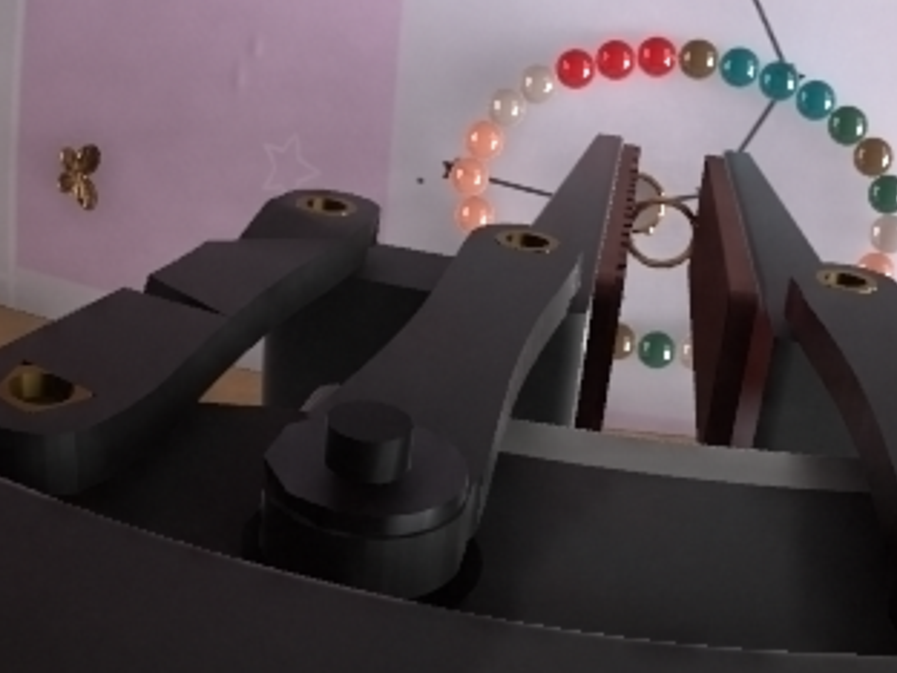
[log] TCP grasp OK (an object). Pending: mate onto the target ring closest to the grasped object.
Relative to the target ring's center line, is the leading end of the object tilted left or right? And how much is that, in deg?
Hard to tell from this view: probably between 37.0° left and 11.0° right. I'd look again from closer, or from another side.
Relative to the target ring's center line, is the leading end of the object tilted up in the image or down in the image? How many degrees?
Can't tell exactly from this view: somewhere between 14.0° up and 34.0° down. I'd look again from closer, or from another side.
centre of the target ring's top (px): (633, 205)
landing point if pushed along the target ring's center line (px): (668, 203)
